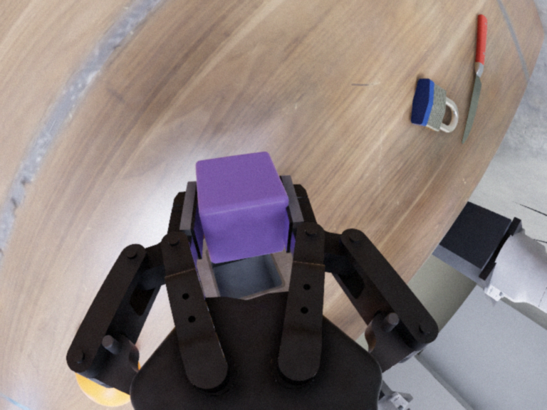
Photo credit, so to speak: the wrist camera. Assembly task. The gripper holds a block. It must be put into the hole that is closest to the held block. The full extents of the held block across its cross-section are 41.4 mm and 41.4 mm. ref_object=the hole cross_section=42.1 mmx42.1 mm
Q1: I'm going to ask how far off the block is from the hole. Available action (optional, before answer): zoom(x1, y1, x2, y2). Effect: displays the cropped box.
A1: zoom(160, 140, 370, 350)
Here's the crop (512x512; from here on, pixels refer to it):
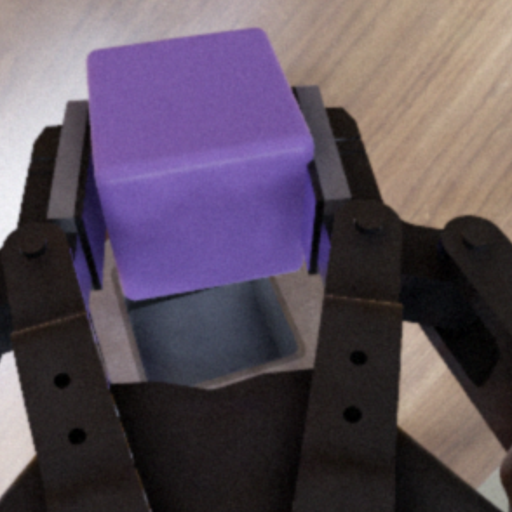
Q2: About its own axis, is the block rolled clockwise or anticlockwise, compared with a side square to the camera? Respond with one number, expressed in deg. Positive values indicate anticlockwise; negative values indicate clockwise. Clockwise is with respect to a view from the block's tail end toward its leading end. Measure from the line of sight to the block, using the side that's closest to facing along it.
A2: 6
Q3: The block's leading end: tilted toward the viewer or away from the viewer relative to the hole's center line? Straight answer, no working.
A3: Toward
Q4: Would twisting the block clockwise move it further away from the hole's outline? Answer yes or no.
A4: Yes
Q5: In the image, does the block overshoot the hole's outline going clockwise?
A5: Yes.
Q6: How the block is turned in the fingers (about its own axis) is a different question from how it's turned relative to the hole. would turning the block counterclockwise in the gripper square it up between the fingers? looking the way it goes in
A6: no
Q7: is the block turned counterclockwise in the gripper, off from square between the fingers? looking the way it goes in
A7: yes
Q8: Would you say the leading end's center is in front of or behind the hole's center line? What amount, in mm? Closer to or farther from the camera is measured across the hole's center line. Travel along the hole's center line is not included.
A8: 4 mm behind
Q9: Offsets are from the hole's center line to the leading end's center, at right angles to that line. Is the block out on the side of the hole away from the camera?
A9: Yes
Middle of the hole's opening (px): (204,310)
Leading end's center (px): (200,222)
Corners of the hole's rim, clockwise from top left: (115,270), (250,235), (300,352), (151,396)
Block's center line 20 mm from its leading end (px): (195,164)
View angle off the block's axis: 40°
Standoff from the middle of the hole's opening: 37 mm
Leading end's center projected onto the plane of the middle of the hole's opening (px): (205,299)
